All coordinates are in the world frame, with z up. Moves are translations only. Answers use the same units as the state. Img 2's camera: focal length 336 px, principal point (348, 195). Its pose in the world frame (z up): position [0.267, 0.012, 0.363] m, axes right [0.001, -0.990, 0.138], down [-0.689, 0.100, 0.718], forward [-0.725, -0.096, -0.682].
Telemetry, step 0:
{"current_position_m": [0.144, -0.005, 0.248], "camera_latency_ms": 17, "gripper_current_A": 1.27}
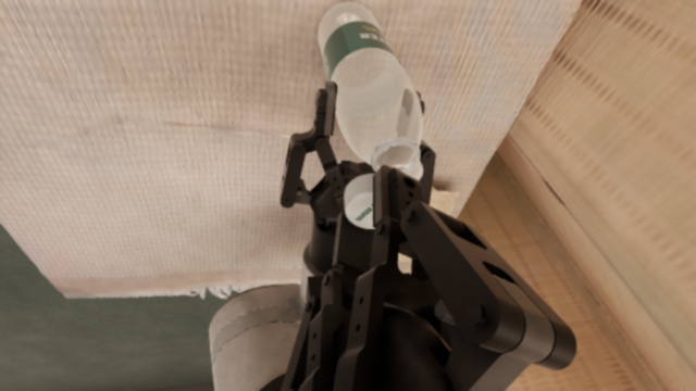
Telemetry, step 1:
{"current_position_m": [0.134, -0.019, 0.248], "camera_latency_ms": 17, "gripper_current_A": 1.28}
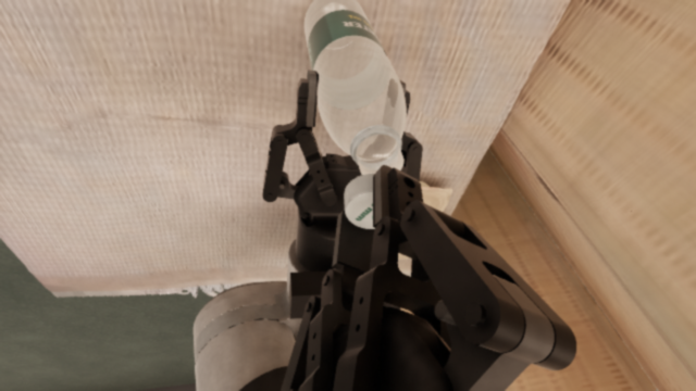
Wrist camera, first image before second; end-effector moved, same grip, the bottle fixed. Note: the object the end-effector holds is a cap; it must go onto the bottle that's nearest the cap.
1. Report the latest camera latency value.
17 ms
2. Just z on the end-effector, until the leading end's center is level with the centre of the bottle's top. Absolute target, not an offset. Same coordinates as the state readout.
[0.134, -0.019, 0.229]
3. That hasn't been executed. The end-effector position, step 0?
[0.144, -0.005, 0.248]
